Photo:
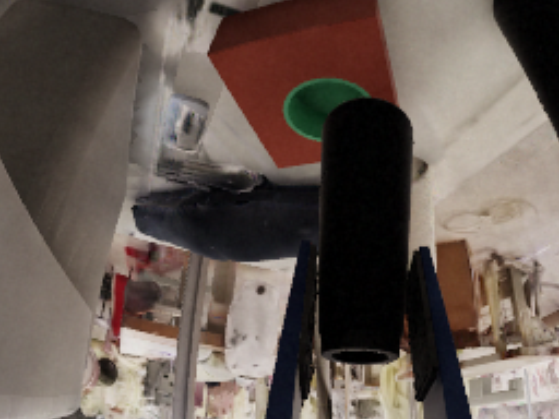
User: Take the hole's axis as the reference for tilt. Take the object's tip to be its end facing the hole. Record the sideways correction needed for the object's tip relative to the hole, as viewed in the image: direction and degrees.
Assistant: Left, 3°
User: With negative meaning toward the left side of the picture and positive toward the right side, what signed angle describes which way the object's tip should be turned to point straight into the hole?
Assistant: -3°
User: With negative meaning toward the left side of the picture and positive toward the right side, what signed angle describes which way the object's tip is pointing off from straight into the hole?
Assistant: +3°
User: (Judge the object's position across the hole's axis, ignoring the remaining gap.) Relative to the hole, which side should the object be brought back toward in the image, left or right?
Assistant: Left
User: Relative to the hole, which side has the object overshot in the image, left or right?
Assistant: Right
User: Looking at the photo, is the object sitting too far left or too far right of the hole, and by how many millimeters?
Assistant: Too far right, 20.7 mm
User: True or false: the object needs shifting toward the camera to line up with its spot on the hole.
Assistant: False
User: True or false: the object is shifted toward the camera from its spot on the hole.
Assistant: True
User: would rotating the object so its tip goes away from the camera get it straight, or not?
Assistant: no
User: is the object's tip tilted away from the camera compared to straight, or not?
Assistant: yes
